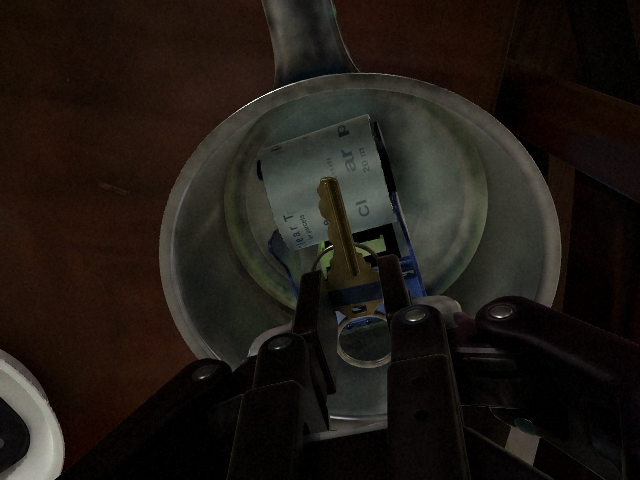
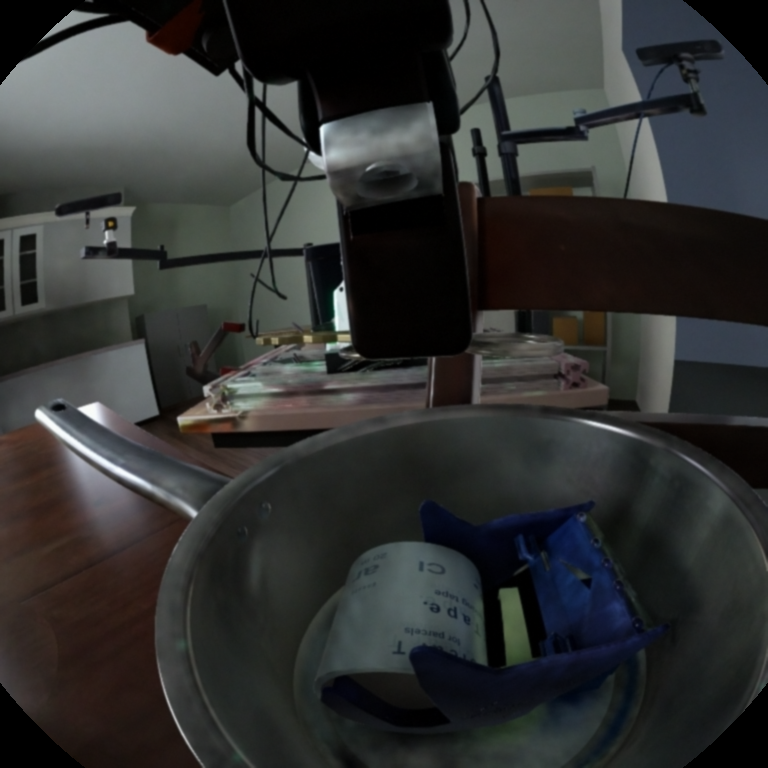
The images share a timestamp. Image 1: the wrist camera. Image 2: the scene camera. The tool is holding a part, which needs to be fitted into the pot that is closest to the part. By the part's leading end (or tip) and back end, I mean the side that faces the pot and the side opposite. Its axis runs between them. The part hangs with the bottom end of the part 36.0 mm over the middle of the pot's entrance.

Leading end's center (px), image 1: (358, 305)
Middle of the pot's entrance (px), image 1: (356, 277)
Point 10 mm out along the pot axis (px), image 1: (357, 290)
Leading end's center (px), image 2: (451, 352)
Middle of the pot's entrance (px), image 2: (493, 503)
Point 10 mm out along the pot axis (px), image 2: (495, 467)
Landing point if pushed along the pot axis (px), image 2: (455, 499)
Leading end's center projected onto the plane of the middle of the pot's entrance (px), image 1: (356, 256)
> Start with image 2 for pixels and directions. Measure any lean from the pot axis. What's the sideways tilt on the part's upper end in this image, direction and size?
Right, 3°
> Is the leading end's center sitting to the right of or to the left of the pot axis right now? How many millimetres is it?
Left, 9.1 mm
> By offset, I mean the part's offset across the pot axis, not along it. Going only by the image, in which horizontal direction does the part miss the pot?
Leftward
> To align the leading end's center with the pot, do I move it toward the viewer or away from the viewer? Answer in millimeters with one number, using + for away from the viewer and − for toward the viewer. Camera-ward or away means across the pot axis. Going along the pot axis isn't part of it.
-1.7
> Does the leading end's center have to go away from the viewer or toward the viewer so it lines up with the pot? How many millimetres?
Toward, 1.7 mm
